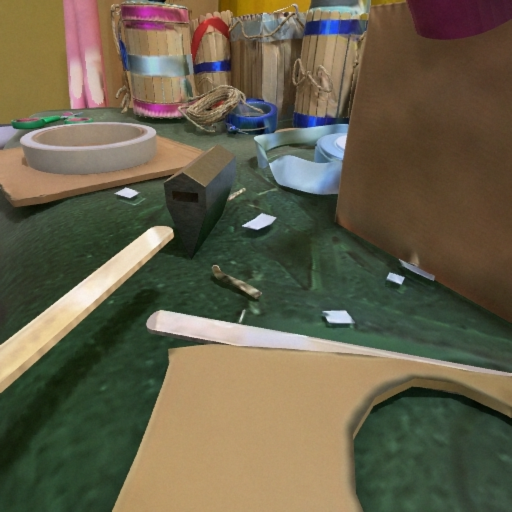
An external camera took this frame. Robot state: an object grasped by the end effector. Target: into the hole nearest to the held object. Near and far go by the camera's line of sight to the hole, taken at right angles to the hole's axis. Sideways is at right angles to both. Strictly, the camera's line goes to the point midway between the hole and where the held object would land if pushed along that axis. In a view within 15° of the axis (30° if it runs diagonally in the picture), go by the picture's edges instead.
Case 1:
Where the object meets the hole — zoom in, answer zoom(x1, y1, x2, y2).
zoom(110, 110, 300, 300)
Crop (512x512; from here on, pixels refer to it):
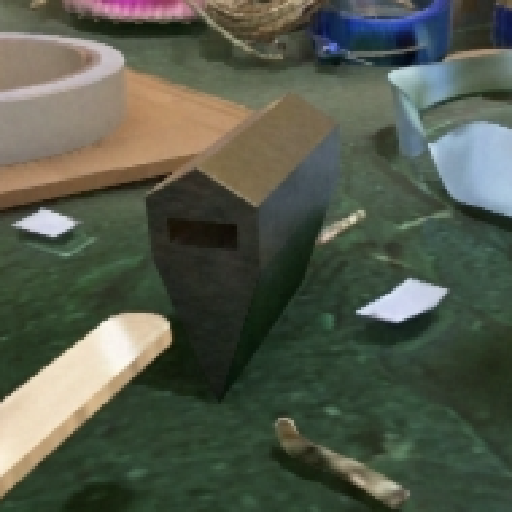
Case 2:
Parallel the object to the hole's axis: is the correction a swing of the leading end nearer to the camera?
no
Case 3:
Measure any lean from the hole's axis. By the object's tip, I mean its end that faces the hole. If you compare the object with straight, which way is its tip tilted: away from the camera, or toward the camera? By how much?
Toward the camera, 8 degrees
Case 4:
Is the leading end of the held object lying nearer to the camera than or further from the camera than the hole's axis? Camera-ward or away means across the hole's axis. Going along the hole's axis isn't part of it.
nearer
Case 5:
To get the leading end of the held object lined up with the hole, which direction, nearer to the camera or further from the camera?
further
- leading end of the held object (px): (151, 320)
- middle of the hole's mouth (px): (202, 234)
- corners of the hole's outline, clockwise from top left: (166, 217), (237, 224), (238, 250), (169, 243)
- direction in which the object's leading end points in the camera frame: [0.35, -0.52, 0.77]
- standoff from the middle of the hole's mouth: 0.0306 m
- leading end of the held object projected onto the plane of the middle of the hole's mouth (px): (234, 234)
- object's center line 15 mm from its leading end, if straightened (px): (96, 378)
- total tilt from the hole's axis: 9 degrees
